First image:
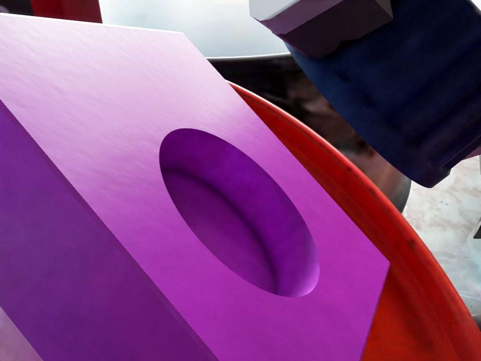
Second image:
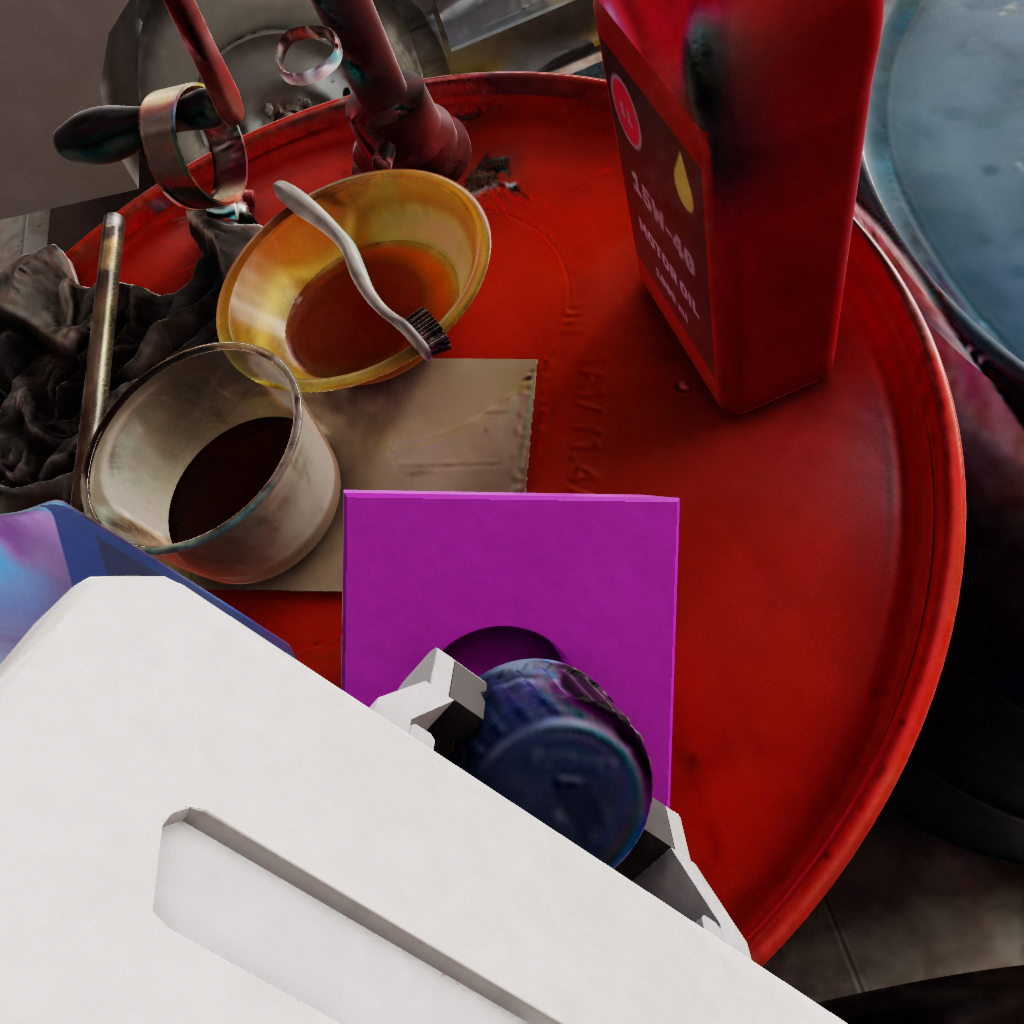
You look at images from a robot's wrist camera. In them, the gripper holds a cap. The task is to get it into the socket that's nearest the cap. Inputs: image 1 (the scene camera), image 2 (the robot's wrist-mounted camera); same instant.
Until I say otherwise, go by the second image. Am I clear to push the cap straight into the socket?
Yes. It's lined up and straight, so push it straight in.
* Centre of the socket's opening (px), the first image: (245, 205)
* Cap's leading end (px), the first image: (357, 99)
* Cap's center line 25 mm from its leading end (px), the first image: (454, 11)
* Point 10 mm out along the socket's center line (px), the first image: (272, 180)
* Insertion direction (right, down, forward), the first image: [-0.65, 0.63, 0.42]
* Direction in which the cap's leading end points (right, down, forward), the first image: [-0.66, 0.62, 0.41]
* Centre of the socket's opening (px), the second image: (499, 712)
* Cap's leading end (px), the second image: (529, 754)
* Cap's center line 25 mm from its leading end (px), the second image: (556, 795)
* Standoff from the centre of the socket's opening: 36.9 mm
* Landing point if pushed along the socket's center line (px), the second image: (500, 711)
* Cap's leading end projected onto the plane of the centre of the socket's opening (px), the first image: (244, 204)
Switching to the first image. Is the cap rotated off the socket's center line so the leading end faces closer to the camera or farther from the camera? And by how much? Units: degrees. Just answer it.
0°
